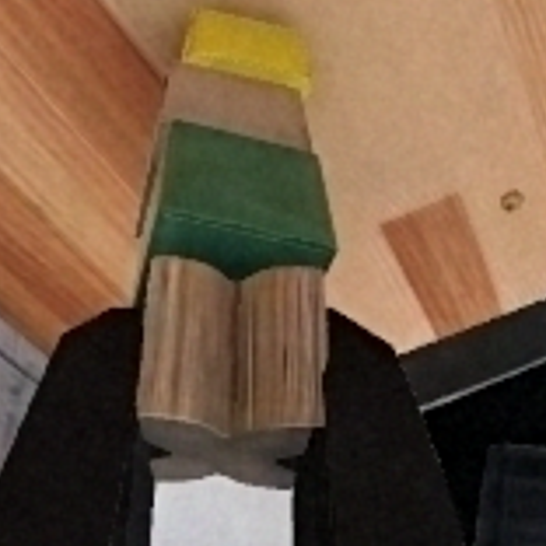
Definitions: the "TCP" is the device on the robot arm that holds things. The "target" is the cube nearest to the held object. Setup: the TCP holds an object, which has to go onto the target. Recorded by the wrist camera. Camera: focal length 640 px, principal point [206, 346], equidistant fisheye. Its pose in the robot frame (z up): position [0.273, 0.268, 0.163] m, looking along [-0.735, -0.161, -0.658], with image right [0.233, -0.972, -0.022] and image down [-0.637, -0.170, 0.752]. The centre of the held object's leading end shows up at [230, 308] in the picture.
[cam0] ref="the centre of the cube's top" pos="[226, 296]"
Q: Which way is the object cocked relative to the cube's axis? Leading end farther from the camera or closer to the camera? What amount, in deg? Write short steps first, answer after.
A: If it were straight, the object would be seen about 45° from end-on
It's seen about 55° from end-on
Its rear end leans 55 - 45 = 10° farther from the camera, so its leading end points closer to the camera
Answer: 10° closer

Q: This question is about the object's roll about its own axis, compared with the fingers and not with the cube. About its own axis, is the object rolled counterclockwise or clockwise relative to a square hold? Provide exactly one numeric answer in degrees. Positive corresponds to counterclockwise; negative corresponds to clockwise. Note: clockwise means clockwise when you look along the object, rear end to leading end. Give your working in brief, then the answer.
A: Across its leading end, its midline runs from [150, 302] to [310, 314]
Square in the fingers, that would run from [150, 305] to [310, 311]
So it's rolled about 4° clockwise
Answer: -4

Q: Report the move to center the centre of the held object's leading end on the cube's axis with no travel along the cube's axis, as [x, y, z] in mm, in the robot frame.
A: [-3.2, -0.2, 0.0]

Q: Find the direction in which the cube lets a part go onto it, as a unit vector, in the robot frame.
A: [0.00, 0.00, -1.00]

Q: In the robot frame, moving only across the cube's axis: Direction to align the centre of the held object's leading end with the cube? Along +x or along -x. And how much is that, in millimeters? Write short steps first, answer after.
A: Move right ≈ -0.6 mm, along [0.26, -0.97, 0.00]
Move farther from the camera ≈ 3.1 mm, along [-0.97, -0.26, 0.00]
x: -0.6 × 0.26 + 3.1 × -0.97 = -3.2 mm
Answer: 3.2 mm -x

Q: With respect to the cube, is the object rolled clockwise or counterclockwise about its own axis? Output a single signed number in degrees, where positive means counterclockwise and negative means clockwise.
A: 11

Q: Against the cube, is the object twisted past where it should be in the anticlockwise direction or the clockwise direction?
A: anticlockwise

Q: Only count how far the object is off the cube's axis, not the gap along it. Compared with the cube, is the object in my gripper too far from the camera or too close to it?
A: It's too close to the camera.

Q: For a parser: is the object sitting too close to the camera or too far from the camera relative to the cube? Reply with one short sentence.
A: It is too close to the camera.

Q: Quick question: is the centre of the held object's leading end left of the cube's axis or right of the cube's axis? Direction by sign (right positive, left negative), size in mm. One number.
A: 0.6

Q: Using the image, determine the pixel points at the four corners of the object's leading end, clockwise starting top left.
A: [148, 252], [325, 266], [296, 354], [152, 343]

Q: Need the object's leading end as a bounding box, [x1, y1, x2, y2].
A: [148, 252, 325, 354]

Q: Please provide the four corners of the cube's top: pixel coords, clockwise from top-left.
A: [157, 208], [342, 249], [280, 366], [125, 338]

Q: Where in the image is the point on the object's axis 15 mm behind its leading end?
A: [226, 396]

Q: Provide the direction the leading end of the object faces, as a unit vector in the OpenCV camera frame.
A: [0.06, -0.85, 0.52]

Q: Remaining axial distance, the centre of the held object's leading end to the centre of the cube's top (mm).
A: 5.8 mm

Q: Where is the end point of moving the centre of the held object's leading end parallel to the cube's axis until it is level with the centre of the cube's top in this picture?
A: [230, 282]

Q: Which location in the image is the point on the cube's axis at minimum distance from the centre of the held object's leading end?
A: [226, 322]
